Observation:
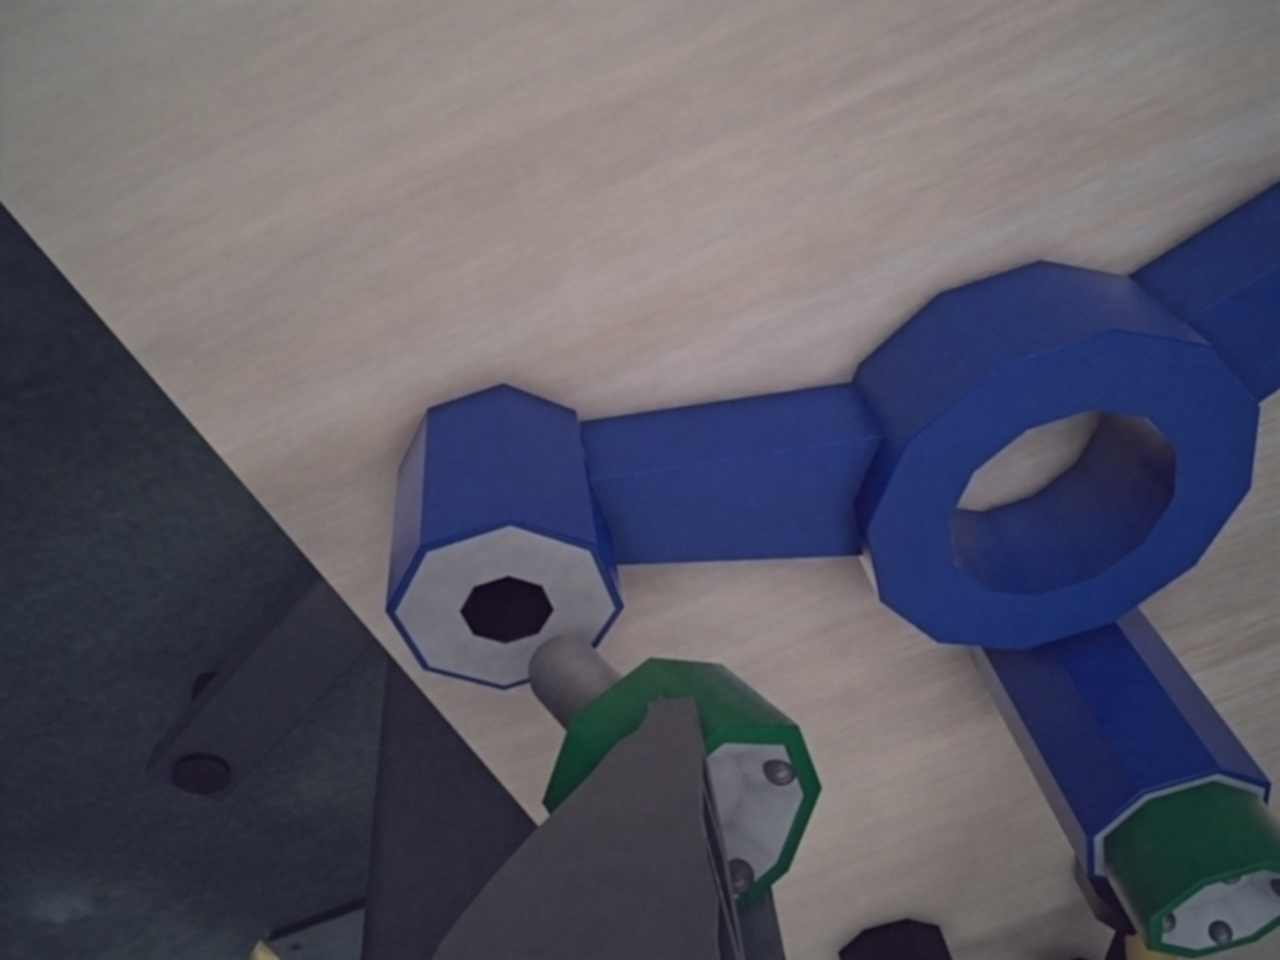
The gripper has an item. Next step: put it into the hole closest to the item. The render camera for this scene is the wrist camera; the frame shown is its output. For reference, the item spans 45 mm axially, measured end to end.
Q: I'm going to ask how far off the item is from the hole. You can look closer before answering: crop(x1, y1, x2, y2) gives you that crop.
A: crop(390, 540, 720, 870)
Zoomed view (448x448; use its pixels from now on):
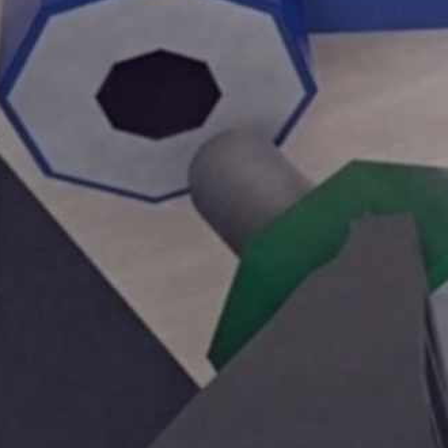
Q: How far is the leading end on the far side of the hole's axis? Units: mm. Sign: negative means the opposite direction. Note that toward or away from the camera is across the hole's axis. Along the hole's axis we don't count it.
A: 1.7
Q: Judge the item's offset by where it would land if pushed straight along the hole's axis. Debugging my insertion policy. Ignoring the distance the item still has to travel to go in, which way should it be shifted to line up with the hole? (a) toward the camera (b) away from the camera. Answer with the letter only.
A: a
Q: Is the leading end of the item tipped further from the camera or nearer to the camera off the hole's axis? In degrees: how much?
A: 13.9 deg further
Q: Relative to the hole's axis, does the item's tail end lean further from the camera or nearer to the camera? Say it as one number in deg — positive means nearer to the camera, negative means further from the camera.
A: 13.9
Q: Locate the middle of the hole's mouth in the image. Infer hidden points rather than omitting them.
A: (158, 95)
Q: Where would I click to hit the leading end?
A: (224, 166)
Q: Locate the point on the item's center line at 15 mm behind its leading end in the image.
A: (287, 231)
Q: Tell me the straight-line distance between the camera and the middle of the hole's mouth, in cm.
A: 16.9 cm
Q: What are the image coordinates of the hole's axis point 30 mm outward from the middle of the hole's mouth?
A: (167, 297)
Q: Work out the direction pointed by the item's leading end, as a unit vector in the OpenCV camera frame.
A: [-0.52, -0.33, 0.79]
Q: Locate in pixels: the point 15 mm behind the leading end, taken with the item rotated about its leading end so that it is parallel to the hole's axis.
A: (233, 269)
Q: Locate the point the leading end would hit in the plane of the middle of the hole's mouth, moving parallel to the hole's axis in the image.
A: (218, 101)
